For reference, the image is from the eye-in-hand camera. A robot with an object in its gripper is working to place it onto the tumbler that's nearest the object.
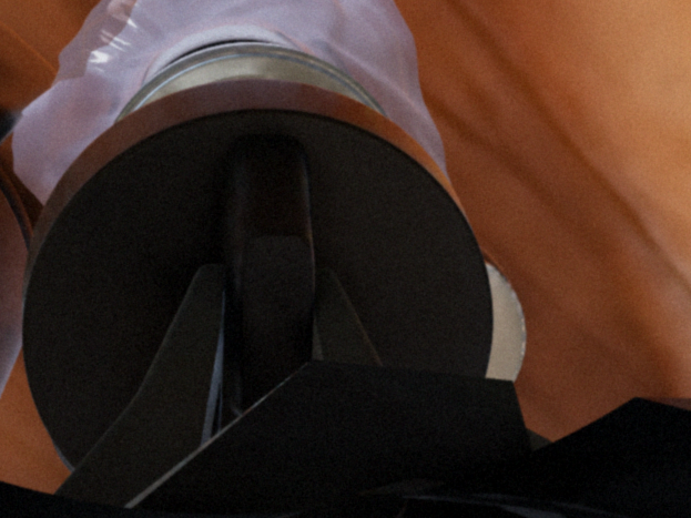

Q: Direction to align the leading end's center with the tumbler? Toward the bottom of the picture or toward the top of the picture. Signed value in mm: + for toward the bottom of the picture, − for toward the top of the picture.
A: -2.4
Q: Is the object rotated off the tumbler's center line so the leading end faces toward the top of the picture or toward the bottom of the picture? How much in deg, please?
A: 0°
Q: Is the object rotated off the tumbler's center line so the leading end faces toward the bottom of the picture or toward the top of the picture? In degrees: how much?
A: 0°
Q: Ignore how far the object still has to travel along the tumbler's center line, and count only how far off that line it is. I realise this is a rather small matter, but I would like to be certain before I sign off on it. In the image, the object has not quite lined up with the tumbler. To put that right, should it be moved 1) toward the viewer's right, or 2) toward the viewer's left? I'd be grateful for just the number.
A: 1
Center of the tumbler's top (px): (258, 208)
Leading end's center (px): (260, 306)
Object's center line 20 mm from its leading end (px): (270, 352)
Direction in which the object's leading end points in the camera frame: [-0.19, -0.34, 0.92]
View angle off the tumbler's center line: 14°
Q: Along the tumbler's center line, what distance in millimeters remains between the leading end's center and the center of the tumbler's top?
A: Can't tell exactly from nearly end-on: probably 48 to 72 mm. A look from the side would help.
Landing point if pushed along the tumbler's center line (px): (243, 219)
